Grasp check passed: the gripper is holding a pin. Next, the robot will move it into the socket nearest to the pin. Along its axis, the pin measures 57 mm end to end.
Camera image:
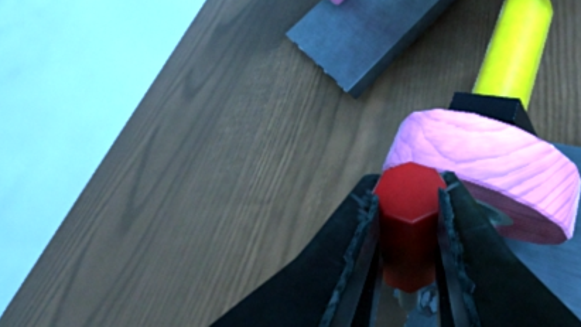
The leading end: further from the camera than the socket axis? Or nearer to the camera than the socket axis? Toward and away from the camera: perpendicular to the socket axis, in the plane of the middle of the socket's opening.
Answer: Nearer

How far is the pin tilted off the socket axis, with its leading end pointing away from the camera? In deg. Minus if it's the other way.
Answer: +20

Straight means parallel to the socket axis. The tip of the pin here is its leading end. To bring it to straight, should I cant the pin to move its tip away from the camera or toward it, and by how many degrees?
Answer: Tip toward the camera, 20°

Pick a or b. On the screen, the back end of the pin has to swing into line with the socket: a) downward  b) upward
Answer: a

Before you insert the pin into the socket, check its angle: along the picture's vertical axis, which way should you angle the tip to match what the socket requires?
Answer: Up

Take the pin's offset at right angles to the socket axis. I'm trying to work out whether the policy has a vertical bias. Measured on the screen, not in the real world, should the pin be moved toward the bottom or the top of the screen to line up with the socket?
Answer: Top

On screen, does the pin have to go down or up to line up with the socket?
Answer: Up
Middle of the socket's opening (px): (428, 300)
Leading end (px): (408, 308)
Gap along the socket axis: 13.9 mm
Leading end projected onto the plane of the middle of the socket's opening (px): (427, 315)
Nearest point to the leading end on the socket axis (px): (409, 292)
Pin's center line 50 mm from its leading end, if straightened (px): (301, 270)
